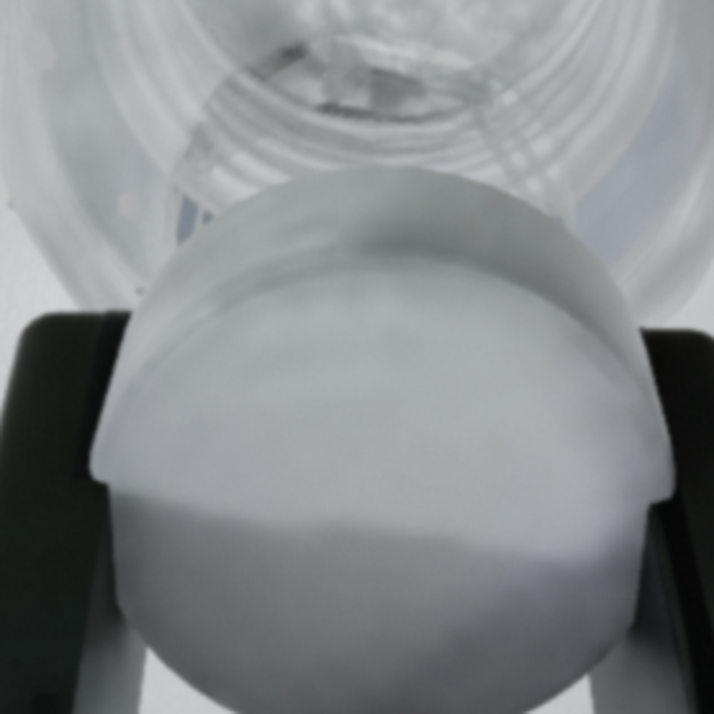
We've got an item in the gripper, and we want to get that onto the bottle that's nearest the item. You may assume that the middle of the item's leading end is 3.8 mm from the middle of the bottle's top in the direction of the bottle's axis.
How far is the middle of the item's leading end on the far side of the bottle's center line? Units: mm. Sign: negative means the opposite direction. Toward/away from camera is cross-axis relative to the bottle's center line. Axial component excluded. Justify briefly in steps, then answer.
Leading end at (384, 405), bottle at (368, 281)
Gap along the axis ≈ 3.8 mm
Pushed straight on, it lands at (385, 379)
Its miss has a component of 97.7 px away from the camera
Scale that way ≈ 16.47 px/mm
Offset = 97.7 / 16.47 = 5.9 mm
Answer: 5.9

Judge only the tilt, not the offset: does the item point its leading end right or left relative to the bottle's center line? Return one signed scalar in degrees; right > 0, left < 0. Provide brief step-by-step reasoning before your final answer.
Leading end at (384, 405)
10 mm back along its center line: (383, 501)
If it were straight, that would be at (382, 480)
The difference has a component of 2.3 px right
At about 19.76 px/mm, that's 2.3 / 19.76 = 0.1 mm
Its back end leans asin(0.1 / 10) = 1° that way, so its leading end points left
Answer: -1

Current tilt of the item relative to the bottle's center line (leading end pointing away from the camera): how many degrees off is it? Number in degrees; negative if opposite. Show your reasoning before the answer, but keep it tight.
If it were straight, the item would be seen about 22° from end-on
It's seen about 29° from end-on
Its back end leans 29 - 22 = 7° away from the camera, so its leading end points toward the camera
Answer: -7

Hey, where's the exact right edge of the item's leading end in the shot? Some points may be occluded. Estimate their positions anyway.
(648, 414)

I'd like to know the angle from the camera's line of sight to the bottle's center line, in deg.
19 deg

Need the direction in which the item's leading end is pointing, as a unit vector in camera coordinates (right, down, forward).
[-0.04, -0.45, 0.89]
